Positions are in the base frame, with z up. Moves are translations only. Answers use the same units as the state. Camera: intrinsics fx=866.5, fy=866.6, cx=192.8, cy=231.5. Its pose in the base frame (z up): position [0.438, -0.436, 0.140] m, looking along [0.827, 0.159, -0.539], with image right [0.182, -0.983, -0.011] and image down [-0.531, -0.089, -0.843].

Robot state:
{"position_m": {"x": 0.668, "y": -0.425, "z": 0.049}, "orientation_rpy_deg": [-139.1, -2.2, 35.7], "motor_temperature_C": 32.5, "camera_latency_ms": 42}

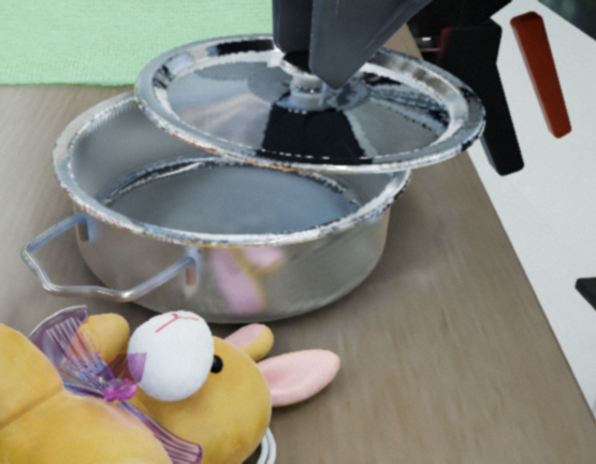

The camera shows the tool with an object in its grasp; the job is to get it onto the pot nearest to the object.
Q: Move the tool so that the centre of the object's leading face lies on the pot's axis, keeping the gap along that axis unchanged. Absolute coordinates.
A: {"x": 0.651, "y": -0.406, "z": 0.049}
